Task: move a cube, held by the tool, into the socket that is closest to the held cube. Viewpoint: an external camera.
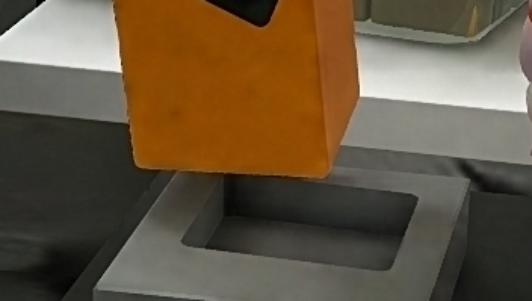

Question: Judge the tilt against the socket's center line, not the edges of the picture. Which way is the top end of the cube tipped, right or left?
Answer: It's tipped left.
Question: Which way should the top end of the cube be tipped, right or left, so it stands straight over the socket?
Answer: It should be tipped right.
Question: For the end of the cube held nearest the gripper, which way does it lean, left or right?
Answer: left
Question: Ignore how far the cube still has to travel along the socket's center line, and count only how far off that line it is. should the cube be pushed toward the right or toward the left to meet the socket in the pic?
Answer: toward the right
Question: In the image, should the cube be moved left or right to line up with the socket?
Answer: Right
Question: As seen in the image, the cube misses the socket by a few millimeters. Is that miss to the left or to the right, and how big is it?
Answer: To the left, 15.0 mm
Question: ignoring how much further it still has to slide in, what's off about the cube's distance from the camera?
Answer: it's too far
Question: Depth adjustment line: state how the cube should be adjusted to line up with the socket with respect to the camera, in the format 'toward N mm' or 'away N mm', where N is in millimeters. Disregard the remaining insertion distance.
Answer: toward 24.9 mm
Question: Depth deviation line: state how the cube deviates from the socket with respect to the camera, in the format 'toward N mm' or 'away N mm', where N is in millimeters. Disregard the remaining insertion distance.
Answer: away 24.9 mm
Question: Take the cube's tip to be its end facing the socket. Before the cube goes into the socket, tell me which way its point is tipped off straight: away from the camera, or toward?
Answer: Away
